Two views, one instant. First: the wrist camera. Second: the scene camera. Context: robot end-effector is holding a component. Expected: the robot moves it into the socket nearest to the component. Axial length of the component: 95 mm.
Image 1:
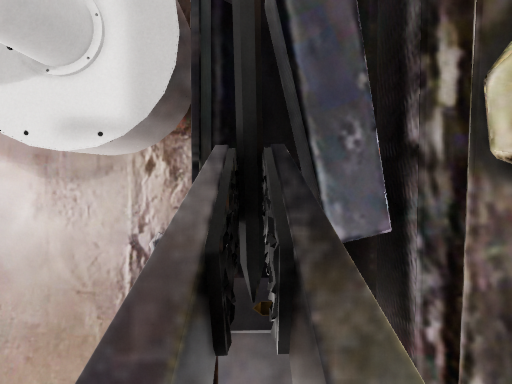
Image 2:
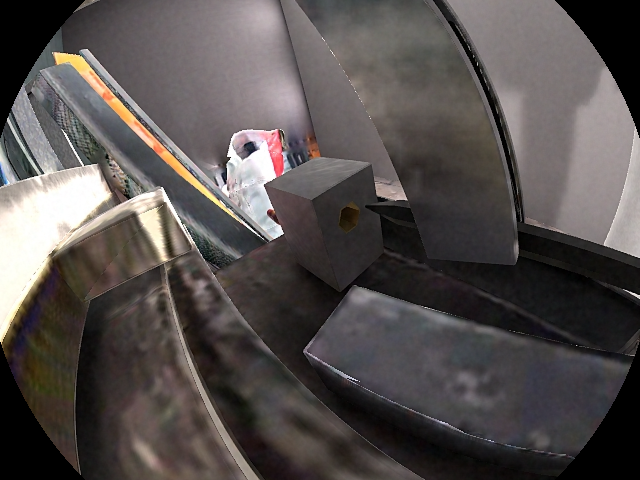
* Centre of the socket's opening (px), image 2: (349, 217)
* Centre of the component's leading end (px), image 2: (365, 206)
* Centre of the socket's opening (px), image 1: (269, 308)
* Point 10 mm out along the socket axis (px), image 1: (269, 279)
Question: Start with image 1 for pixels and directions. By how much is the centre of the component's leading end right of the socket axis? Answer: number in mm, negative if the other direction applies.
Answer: -5.3
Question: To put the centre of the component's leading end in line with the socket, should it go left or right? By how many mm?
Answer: Right, 5.3 mm
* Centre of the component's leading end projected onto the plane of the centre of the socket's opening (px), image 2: (358, 203)
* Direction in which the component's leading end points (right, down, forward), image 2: [-0.63, -0.23, 0.75]
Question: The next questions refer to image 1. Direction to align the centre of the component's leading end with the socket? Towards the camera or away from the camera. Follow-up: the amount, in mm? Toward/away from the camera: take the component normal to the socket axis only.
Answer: Away, 3.0 mm
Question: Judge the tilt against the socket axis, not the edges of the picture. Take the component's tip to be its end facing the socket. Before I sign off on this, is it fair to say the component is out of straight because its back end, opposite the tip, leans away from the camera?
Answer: No
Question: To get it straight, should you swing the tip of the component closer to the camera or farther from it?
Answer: closer
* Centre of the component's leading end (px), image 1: (253, 302)
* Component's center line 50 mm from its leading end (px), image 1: (249, 147)
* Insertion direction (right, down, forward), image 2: [-0.62, -0.33, 0.71]
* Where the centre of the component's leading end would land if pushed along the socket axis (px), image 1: (253, 311)
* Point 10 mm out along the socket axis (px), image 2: (371, 225)
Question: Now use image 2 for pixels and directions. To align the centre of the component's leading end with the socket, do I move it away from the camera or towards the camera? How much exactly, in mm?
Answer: Towards, 2.4 mm
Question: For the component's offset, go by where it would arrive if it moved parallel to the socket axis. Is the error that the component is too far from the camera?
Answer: Yes
